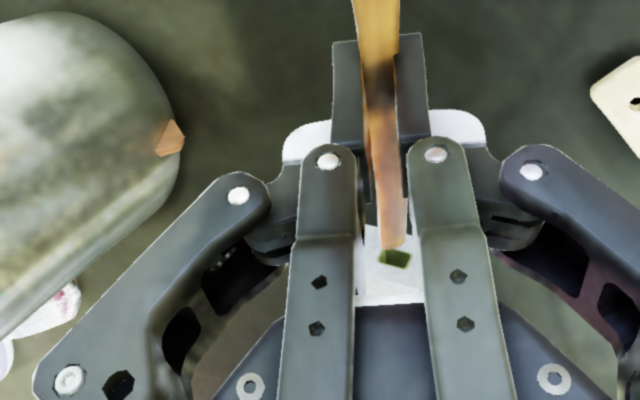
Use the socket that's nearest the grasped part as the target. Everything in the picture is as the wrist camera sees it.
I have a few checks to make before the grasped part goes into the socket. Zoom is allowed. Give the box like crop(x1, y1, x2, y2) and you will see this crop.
crop(330, 180, 460, 310)
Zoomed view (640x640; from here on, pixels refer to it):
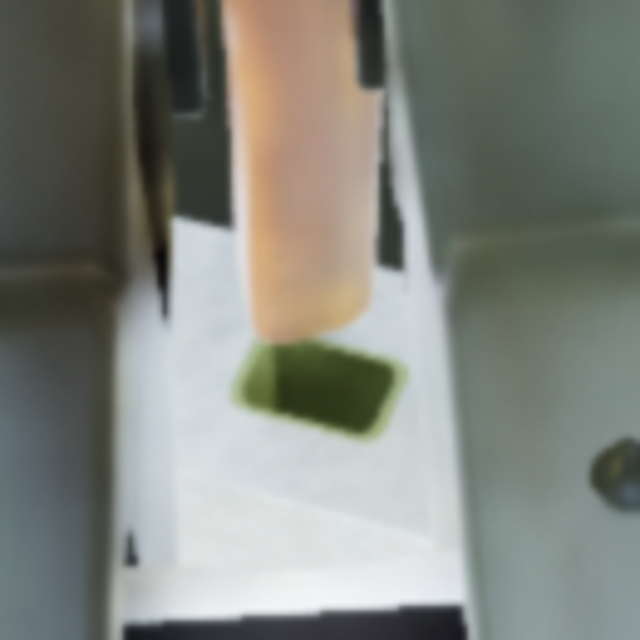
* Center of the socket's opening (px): (318, 384)
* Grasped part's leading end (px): (308, 308)
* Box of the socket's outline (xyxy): [242, 335, 395, 433]
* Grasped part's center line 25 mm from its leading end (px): (299, 196)
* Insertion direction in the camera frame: [0.13, 0.60, 0.79]
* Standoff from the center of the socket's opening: 12.1 mm
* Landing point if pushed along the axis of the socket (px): (314, 381)

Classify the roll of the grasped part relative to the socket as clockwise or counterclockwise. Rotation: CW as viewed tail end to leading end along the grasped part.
Counterclockwise

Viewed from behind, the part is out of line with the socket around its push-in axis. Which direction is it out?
Counterclockwise

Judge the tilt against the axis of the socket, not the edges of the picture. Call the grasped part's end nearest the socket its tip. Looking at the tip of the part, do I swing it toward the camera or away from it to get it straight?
Toward

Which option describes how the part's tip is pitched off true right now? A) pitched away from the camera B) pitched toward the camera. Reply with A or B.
A
